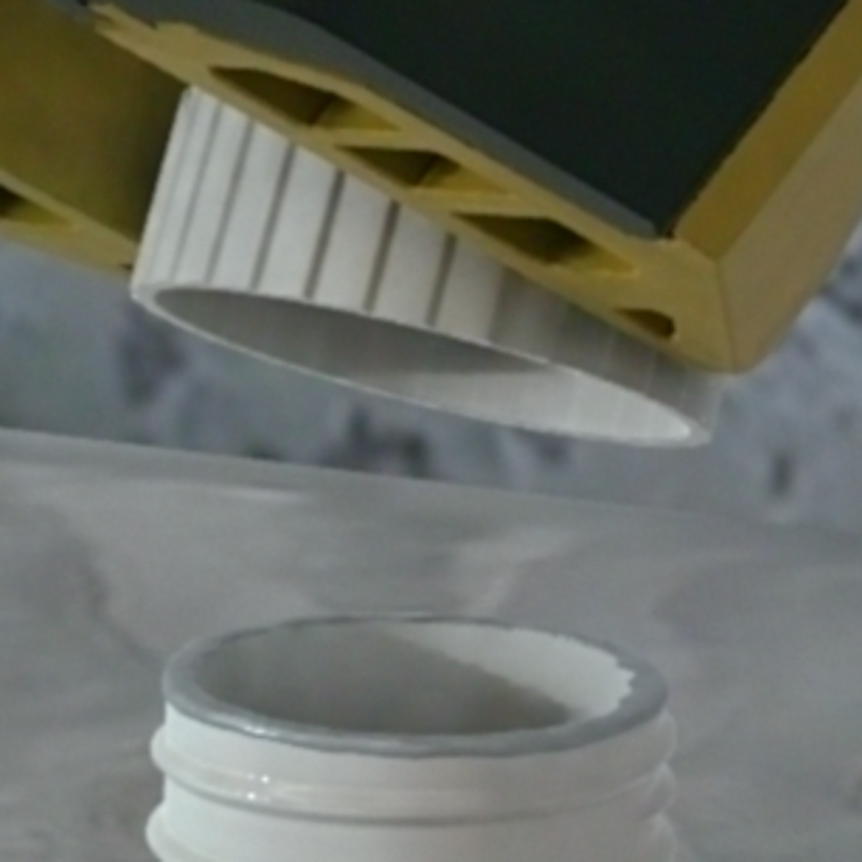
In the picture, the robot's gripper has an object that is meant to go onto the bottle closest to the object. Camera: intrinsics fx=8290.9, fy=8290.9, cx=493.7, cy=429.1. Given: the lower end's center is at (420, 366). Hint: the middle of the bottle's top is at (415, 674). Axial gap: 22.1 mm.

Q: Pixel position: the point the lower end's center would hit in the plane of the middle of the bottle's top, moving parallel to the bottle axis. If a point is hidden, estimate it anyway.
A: (411, 674)

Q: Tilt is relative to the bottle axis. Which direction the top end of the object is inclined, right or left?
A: It is inclined to the right.

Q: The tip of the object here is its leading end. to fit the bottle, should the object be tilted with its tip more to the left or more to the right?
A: right

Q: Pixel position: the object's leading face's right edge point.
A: (712, 439)

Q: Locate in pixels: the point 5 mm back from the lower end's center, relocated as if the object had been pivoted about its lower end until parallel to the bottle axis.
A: (422, 295)

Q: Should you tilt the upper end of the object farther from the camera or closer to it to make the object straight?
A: closer

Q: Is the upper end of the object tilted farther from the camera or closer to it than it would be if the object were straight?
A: farther

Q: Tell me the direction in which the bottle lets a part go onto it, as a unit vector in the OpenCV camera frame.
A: [-0.03, 0.97, 0.23]

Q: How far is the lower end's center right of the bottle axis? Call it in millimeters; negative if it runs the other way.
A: -0.2

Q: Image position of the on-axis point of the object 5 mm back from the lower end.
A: (438, 296)

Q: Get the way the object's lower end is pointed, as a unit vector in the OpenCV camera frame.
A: [-0.24, 0.96, -0.12]

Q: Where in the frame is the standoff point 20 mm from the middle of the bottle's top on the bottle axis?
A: (423, 395)

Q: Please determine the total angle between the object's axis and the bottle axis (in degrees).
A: 24 degrees
